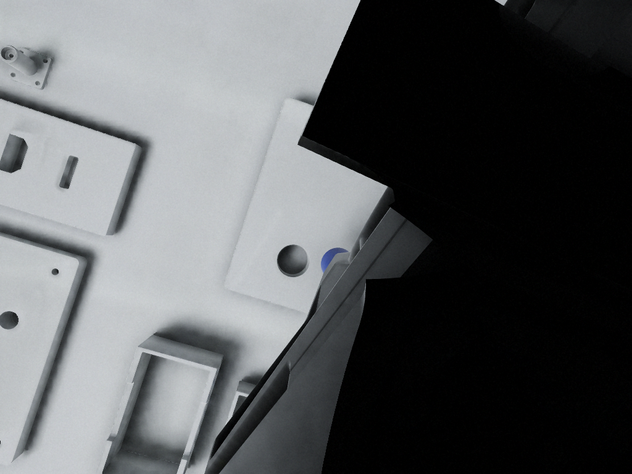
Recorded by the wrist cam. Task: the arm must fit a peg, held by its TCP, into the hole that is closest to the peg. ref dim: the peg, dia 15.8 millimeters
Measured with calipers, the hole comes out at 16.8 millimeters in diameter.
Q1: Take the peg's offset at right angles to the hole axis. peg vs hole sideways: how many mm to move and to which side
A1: 19.9 mm, left
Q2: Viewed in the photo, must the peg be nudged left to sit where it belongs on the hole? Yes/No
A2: Yes
